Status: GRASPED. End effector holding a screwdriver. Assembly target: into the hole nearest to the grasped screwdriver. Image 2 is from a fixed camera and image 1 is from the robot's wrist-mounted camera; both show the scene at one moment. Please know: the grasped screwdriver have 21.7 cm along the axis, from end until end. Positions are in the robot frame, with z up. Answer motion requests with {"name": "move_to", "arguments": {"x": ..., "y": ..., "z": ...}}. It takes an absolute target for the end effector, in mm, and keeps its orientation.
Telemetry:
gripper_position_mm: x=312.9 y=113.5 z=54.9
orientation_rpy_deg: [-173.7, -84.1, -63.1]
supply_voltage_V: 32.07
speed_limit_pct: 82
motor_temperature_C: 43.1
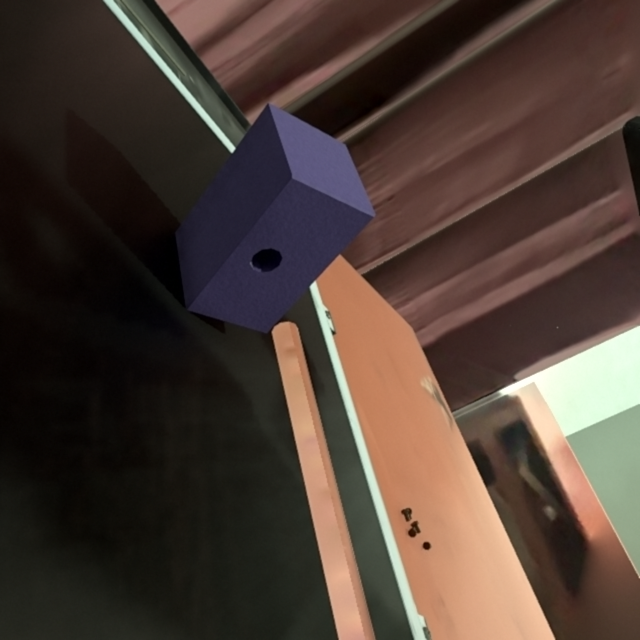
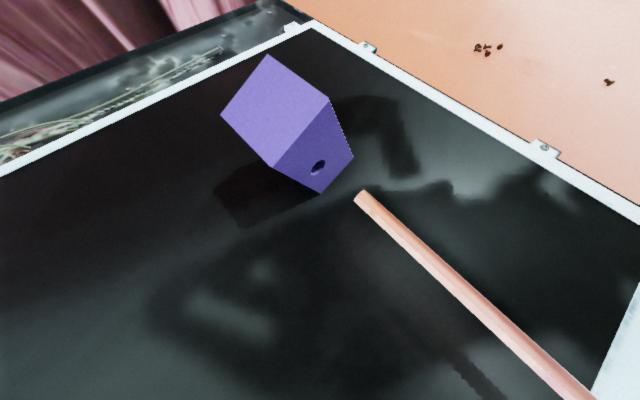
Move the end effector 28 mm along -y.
{"name": "move_to", "arguments": {"x": 312.9, "y": 85.5, "z": 54.9}}
